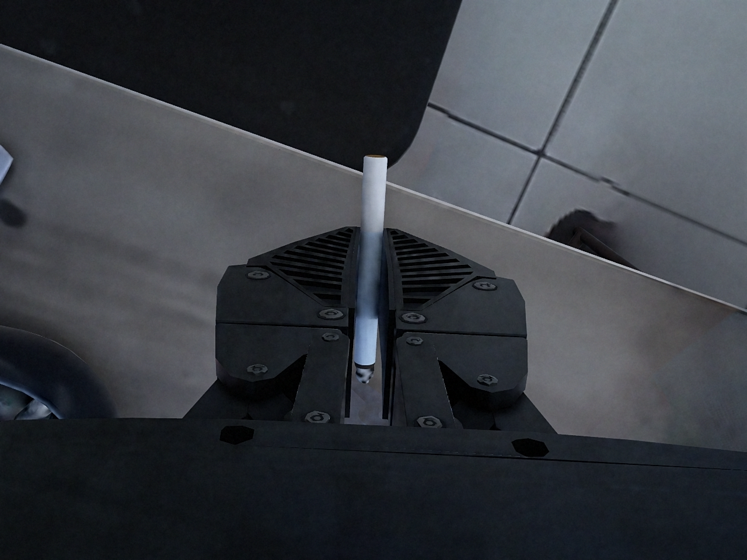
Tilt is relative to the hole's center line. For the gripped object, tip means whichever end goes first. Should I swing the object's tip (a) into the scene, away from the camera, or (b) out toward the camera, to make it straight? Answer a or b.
b
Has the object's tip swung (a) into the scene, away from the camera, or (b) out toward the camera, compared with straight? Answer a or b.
a
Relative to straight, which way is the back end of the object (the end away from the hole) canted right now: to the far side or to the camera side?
Camera side
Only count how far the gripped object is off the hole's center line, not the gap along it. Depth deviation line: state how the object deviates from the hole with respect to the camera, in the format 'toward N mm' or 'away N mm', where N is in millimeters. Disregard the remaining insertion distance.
away 2.9 mm
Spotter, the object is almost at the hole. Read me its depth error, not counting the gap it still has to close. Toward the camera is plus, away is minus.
-2.9 mm
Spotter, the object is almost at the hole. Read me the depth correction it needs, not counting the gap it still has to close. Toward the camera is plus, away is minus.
+2.9 mm
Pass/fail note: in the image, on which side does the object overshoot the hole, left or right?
Left
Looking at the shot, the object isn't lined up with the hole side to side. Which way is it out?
Left
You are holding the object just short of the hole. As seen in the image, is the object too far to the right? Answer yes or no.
No
